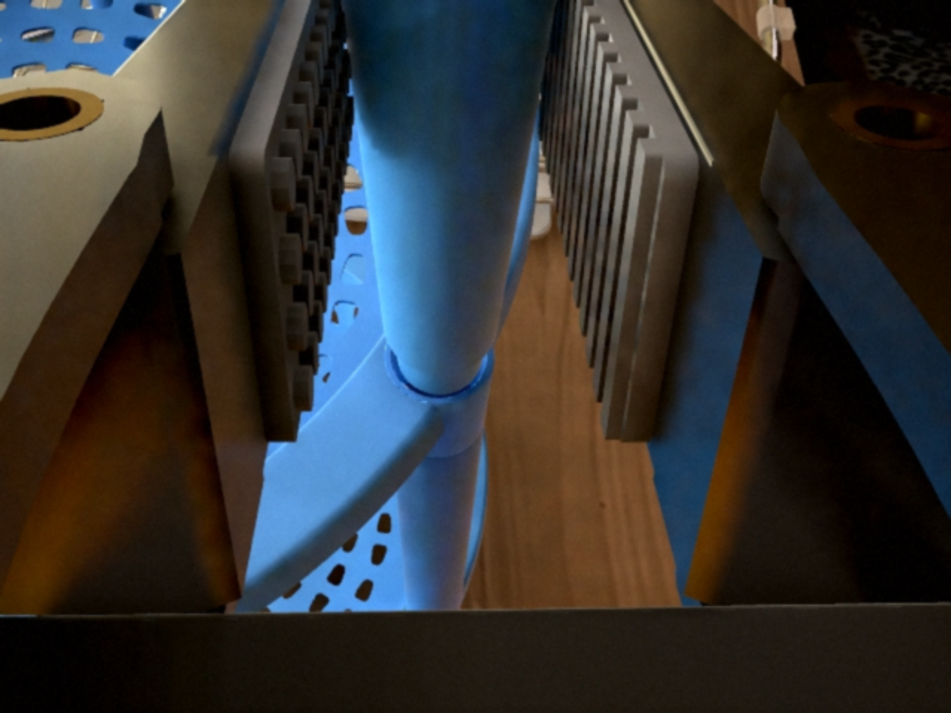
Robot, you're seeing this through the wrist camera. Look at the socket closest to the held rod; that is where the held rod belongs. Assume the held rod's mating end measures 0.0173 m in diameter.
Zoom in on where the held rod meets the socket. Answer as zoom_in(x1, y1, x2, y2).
zoom_in(260, 110, 590, 440)
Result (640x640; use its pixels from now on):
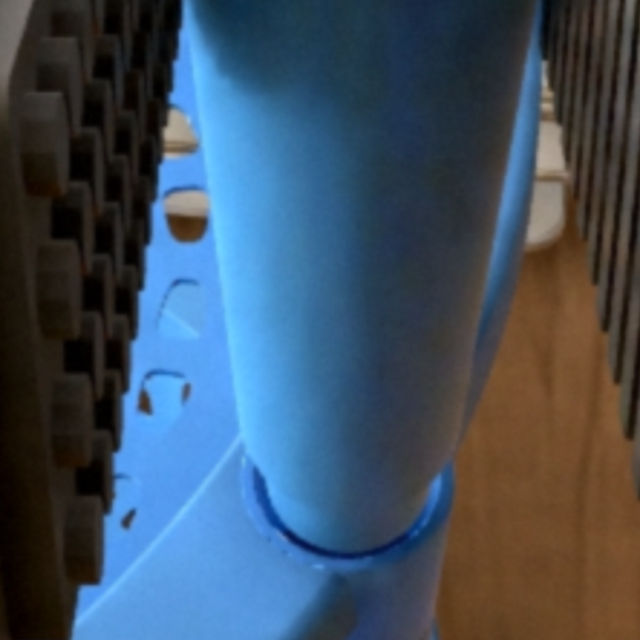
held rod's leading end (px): [348, 475]
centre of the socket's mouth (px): [347, 475]
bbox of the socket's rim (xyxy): [255, 396, 438, 557]
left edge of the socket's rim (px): [255, 472]
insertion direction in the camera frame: [-0.04, 0.47, 0.88]
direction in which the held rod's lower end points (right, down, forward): [-0.04, 0.34, 0.94]
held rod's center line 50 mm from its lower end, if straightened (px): [355, 184]
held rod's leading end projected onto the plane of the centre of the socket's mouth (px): [348, 489]

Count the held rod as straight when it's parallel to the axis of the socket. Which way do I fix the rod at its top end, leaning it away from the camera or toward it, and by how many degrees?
Away from the camera, 8.4°

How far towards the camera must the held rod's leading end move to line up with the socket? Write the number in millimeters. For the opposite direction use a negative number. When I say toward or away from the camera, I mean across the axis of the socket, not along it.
-1.8

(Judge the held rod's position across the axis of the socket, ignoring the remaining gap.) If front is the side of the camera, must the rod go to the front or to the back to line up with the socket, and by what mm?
To the back, 1.8 mm.
